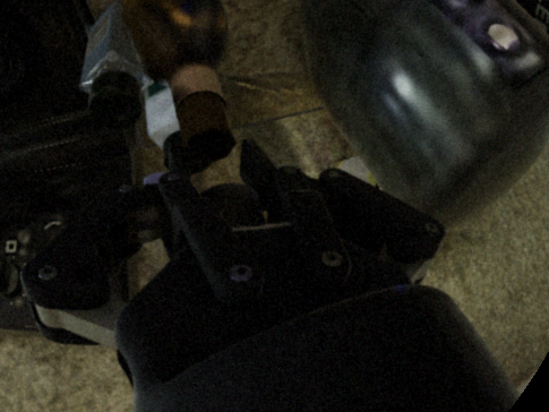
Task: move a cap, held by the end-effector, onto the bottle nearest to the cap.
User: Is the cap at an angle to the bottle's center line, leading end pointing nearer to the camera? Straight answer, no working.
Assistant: No
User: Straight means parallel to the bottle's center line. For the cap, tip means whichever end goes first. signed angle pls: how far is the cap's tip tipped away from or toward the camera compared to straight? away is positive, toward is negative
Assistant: +6°
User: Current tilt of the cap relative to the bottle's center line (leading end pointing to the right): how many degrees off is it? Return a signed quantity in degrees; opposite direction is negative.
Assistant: 0
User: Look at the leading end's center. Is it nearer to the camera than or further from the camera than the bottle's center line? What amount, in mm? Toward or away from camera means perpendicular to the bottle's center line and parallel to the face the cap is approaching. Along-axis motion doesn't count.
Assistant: 10.3 mm further
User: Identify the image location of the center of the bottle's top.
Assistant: (210, 146)
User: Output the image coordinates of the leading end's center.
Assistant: (224, 203)
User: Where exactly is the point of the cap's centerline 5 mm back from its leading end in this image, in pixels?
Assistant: (226, 212)
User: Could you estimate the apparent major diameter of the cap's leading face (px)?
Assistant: 69
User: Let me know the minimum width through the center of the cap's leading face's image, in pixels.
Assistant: 40
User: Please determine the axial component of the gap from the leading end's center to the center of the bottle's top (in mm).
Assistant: 25.7
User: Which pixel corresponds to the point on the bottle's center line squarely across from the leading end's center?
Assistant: (220, 192)
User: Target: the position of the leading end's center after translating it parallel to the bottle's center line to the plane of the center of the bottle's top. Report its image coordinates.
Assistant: (214, 159)
